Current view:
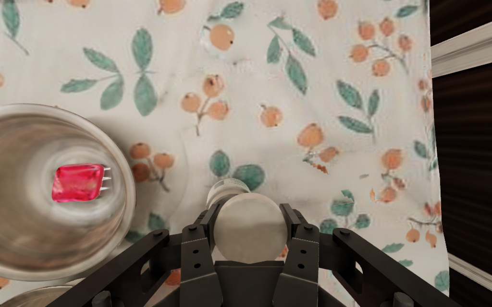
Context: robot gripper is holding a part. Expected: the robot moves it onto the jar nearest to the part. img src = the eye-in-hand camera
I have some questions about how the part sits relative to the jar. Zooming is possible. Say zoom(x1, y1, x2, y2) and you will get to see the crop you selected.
zoom(190, 150, 320, 280)
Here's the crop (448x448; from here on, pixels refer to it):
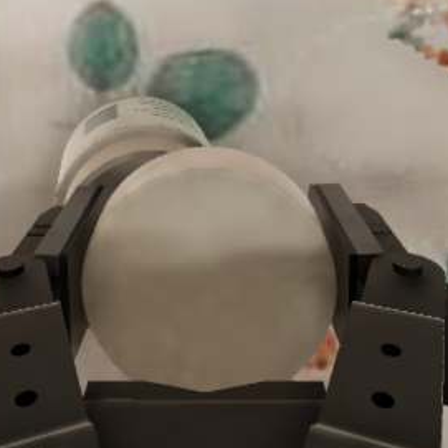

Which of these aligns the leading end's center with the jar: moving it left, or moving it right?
Left

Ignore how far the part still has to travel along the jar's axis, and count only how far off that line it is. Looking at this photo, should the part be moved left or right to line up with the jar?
It should be moved left.

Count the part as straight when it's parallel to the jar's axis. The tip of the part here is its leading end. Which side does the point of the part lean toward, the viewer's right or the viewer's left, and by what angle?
The viewer's right, 10°

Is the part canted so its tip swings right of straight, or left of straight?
Right
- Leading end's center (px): x=208, y=258
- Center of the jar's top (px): x=147, y=234
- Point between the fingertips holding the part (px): x=208, y=228
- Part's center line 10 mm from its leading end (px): x=208, y=284
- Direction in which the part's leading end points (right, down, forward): [0.03, -0.12, 0.99]
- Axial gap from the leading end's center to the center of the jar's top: 19.4 mm
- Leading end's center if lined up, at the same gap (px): x=154, y=275
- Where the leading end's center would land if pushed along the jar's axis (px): x=195, y=220
